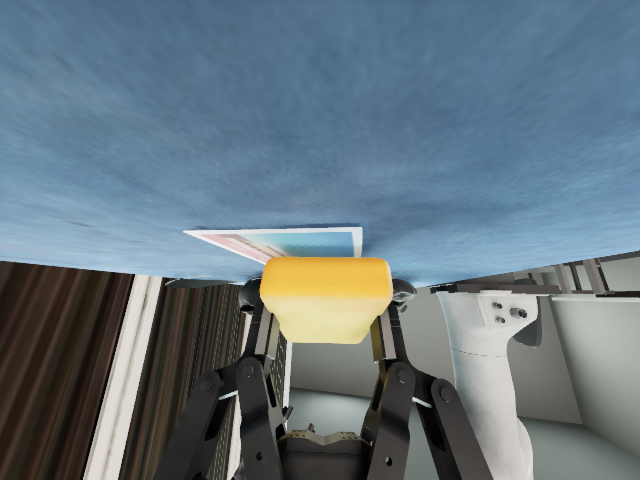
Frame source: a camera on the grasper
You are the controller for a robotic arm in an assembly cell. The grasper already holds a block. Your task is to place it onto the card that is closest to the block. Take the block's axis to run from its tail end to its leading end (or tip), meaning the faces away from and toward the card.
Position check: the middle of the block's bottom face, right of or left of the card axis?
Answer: Right
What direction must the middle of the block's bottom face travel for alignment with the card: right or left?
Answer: Left
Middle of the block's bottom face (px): (324, 291)
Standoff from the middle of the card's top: 27 mm
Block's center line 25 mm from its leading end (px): (324, 325)
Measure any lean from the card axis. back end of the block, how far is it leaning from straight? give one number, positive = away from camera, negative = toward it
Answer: -22°
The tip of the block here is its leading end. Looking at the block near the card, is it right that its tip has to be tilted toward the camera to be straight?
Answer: Yes
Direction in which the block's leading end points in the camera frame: [0.02, -0.79, 0.61]
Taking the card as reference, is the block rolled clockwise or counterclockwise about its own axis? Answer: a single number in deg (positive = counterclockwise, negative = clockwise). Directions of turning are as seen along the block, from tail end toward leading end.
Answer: -7
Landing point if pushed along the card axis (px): (325, 257)
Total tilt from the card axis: 22 degrees
